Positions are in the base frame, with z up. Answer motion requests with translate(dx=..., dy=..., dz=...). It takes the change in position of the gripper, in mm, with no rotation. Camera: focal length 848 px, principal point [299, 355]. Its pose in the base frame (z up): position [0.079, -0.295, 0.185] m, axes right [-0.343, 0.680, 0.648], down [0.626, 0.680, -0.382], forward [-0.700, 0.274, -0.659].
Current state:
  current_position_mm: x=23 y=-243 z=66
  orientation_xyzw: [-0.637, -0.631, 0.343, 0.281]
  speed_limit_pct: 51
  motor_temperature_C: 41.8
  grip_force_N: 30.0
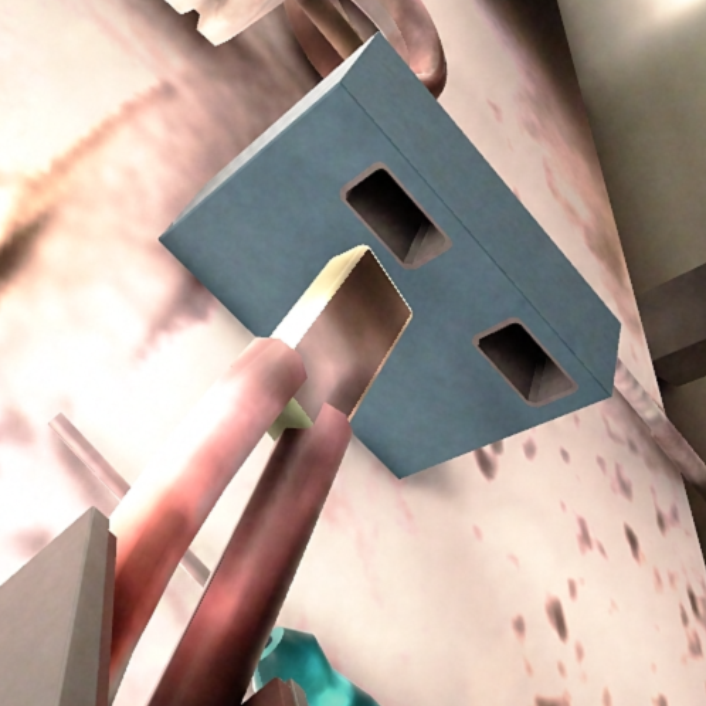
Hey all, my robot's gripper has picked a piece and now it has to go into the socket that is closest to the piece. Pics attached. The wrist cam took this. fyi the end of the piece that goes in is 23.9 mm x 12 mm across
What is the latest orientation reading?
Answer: [-0.637, -0.631, 0.343, 0.281]
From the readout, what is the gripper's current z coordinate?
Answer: 66 mm
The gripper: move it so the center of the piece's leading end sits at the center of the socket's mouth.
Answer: translate(dx=-28, dy=-2, dz=-1)
